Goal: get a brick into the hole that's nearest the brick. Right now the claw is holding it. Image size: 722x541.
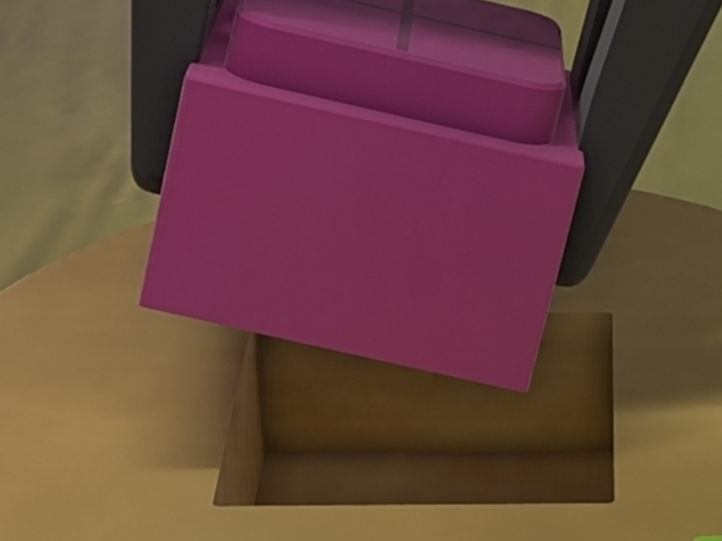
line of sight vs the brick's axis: 72 degrees
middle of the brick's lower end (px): (343, 288)
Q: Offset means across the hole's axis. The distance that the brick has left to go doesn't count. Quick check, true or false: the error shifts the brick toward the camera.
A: False
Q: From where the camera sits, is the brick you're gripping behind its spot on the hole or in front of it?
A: Behind
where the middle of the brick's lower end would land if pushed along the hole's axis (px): (349, 387)
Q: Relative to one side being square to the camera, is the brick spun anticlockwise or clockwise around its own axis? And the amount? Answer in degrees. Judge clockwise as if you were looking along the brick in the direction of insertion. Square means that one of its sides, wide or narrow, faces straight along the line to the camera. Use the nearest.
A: anticlockwise, 1 degree
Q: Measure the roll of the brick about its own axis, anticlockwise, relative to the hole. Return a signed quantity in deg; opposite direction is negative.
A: 1
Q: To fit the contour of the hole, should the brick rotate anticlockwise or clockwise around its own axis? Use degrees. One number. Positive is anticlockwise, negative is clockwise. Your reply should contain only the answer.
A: -1
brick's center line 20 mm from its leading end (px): (395, 64)
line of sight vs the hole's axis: 60 degrees
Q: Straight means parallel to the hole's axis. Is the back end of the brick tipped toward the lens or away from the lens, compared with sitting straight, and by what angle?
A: Away from the lens, 9°
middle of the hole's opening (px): (423, 404)
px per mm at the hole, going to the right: 11.7
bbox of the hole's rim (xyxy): [211, 312, 614, 506]
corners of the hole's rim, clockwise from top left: (253, 316), (612, 312), (614, 503), (211, 506)
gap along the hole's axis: 9.6 mm
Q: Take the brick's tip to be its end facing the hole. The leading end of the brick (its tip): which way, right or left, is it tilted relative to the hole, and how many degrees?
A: Left, 15°
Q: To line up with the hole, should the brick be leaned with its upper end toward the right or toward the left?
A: Its upper end should be leaned toward the left.
